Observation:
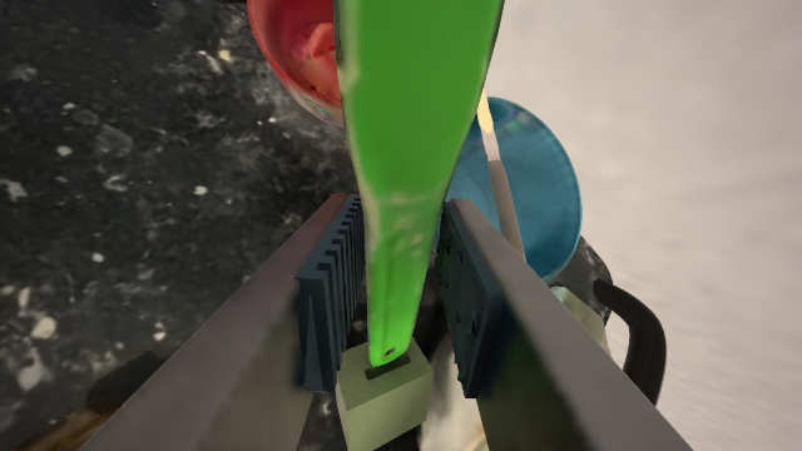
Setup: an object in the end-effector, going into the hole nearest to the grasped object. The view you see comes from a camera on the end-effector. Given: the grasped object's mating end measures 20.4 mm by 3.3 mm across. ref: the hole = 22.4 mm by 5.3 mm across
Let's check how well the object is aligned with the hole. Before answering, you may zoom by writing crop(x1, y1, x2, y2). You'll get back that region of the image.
crop(290, 170, 510, 390)
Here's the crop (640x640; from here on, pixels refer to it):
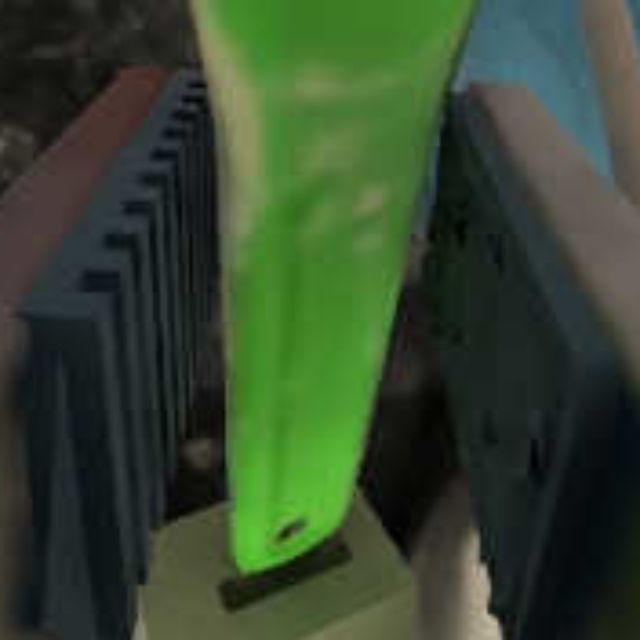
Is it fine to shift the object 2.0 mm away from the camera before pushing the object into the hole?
No. That move goes the wrong way. Swing the object's back end 14 degrees away from the camera, pivoting on its leading end. Twist it 2 degrees clockwise, as seen from its back end. Move the object 2.0 mm towards the camera. Then push it straight in.
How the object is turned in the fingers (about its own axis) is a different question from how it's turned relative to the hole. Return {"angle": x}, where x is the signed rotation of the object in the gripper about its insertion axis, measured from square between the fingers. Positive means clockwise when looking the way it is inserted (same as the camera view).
{"angle": -29}
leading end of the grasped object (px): (289, 549)
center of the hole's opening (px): (286, 571)
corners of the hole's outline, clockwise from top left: (215, 584), (340, 532), (354, 559), (226, 615)
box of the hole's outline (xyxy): [215, 532, 354, 615]
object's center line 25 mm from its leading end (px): (298, 475)
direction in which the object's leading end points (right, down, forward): [-0.08, 0.76, 0.64]
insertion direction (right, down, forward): [-0.05, 0.90, 0.44]
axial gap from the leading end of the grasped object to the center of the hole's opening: 2.7 mm
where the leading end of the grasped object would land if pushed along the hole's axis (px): (289, 560)
